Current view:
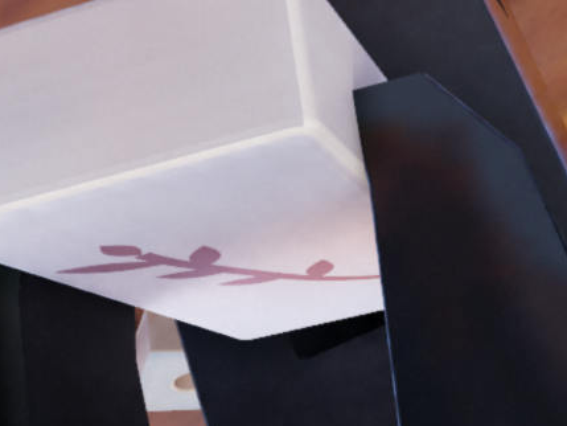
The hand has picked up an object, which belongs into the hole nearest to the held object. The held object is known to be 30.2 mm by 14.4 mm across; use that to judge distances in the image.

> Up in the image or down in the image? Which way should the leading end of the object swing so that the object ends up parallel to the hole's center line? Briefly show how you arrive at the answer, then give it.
Leading end at (350, 257)
50 mm back along its center line: (161, 131)
If it were straight, that would be at (132, 195)
The difference has a component of 70.0 px up in the image
At about 13.18 px/mm, that's 70.0 / 13.18 = 5.3 mm
Its tail end leans asin(5.3 / 50) = 6° that way, so its leading end points down in the image
Answer: Up

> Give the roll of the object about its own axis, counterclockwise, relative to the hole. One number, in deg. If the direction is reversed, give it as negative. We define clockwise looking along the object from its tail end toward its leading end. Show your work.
Across its leading end, its midline runs from (341, 200) to (360, 316)
Matched to the hole, that would run from (331, 203) to (370, 313)
So it's rolled about 11° clockwise
Answer: -11

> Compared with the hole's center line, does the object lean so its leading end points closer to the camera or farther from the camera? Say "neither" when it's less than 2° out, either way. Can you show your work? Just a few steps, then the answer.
If it were straight, the object would be seen about 20° from end-on
It's seen about 20° from end-on
Its tail end leans 20 - 20 = 0°
Answer: neither

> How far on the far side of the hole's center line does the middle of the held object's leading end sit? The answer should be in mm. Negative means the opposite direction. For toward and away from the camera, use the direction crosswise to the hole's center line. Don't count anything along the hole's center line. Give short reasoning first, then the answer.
Leading end at (350, 257), hole at (385, 252)
Gap along the axis ≈ 9.8 mm
Pushed straight in, it lands at (375, 264)
Its miss has a component of 6.4 px farther from the camera
Scale that way ≈ 7.35 px/mm
Offset = 6.4 / 7.35 = 0.9 mm
Answer: 0.9

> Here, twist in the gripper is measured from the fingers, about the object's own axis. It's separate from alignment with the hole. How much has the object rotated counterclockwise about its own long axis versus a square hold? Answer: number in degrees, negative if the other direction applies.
0

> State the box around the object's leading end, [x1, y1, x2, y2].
[229, 170, 484, 343]

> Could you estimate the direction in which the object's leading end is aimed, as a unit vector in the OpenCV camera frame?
[0.29, 0.37, 0.88]

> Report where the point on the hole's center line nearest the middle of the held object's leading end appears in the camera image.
(361, 244)
